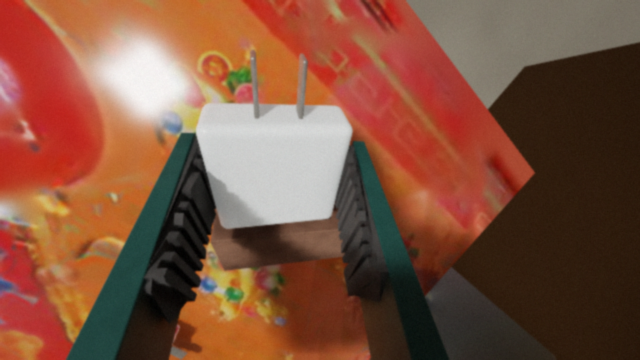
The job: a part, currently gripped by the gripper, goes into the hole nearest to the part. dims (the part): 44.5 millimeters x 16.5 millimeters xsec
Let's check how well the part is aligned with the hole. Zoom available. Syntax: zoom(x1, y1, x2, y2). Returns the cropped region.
zoom(160, 20, 460, 320)
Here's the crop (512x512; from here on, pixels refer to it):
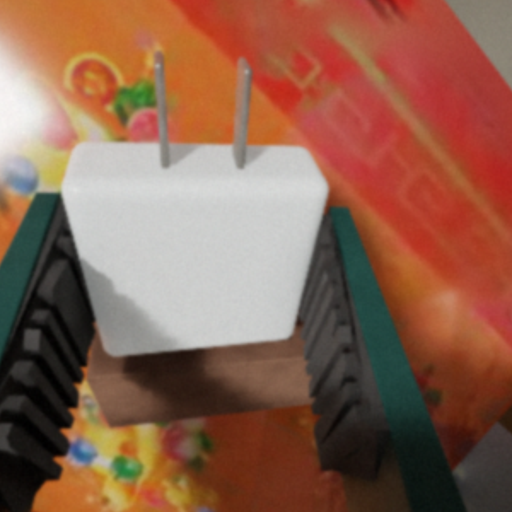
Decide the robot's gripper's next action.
Swing the part's back end 5° closer to the camera, pivoting on its leading end. Twist it 2° clockwise, as seen from its back end. Shift the part 2.9 mm right and 8.2 mm farther from the camera. Then slide it straight in.
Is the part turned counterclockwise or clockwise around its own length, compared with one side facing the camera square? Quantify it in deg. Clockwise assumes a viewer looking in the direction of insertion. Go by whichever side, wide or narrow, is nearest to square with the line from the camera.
counterclockwise, 5°
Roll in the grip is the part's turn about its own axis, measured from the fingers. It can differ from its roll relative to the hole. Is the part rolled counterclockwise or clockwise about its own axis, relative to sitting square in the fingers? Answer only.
counterclockwise
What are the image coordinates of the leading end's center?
(201, 326)
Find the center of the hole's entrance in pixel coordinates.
(212, 319)
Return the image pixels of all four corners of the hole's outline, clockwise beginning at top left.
(130, 300), (284, 291), (296, 339), (126, 353)
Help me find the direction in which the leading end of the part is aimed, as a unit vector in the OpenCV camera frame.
[-0.12, 0.73, 0.67]
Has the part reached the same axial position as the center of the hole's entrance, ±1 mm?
no
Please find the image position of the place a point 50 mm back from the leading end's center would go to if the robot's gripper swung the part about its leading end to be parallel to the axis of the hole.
(196, 148)
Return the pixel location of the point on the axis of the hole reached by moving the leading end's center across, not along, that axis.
(212, 300)
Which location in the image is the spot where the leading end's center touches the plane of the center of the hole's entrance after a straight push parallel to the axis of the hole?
(202, 344)
